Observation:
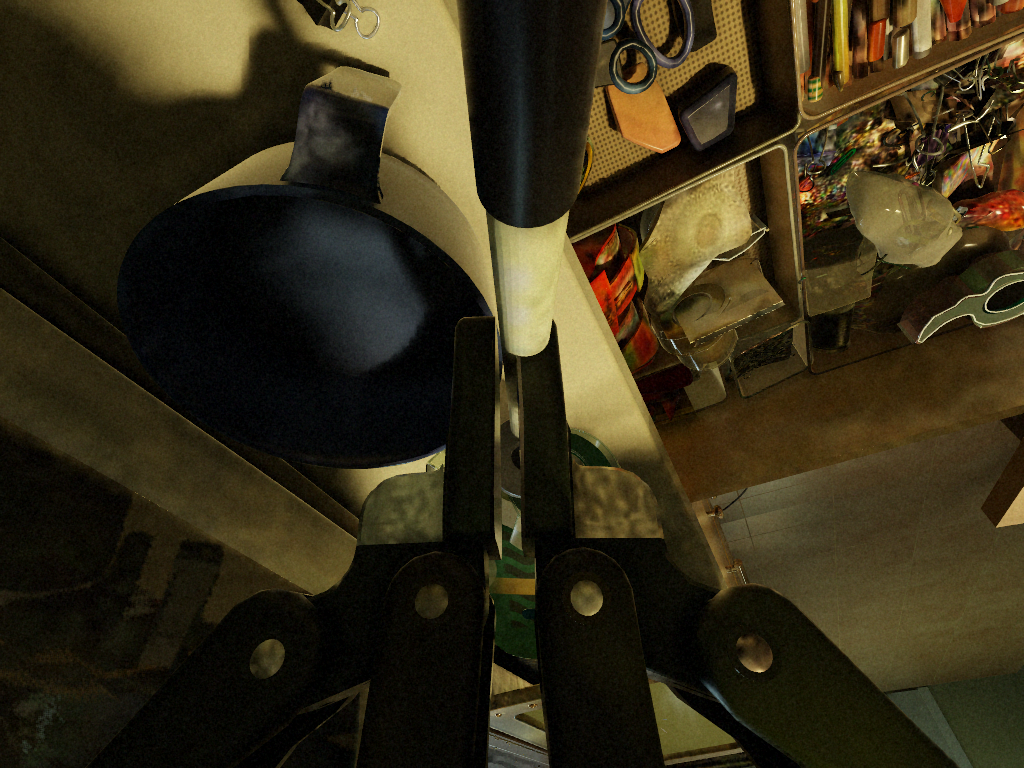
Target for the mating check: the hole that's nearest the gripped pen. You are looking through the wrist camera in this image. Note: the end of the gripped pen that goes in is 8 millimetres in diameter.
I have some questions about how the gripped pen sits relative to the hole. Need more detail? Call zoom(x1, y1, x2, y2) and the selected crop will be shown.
zoom(440, 370, 570, 500)
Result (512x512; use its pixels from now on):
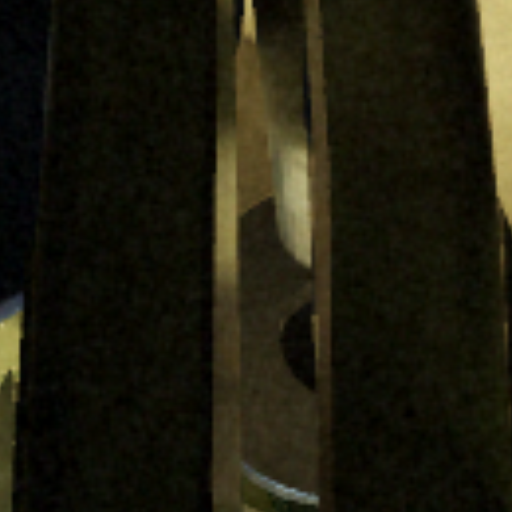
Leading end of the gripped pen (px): [326, 224]
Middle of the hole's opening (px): [343, 335]
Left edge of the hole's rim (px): [279, 335]
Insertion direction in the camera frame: [-0.01, 0.24, 0.97]
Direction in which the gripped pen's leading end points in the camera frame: [0.02, 0.27, 0.96]
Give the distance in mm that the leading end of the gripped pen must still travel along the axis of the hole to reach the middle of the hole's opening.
Hard to tell when looking along the axis: about 0 to 10 mm. A side view would settle it.
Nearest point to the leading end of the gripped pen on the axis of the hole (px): [347, 326]
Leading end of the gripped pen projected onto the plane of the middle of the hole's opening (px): [323, 237]
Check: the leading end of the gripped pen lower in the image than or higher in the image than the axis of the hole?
Higher
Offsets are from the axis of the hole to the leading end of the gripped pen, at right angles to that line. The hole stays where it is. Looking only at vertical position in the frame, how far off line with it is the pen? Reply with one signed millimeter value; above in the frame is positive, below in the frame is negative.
+8 mm
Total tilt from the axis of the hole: 3°
